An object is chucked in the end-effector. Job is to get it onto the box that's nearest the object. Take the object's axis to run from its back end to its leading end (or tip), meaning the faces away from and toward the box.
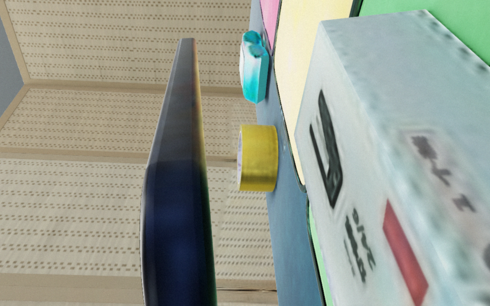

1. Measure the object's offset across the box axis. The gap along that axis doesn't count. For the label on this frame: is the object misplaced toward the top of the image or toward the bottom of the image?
Bottom
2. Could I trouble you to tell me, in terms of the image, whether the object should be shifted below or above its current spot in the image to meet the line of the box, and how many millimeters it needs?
Above, 2.0 mm
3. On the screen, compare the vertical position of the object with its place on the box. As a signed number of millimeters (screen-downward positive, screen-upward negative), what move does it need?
-2.0 mm
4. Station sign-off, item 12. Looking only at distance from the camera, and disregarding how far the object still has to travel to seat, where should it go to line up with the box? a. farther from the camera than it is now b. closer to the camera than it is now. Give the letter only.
b
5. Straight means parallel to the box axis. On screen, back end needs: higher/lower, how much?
Higher, 6.8°
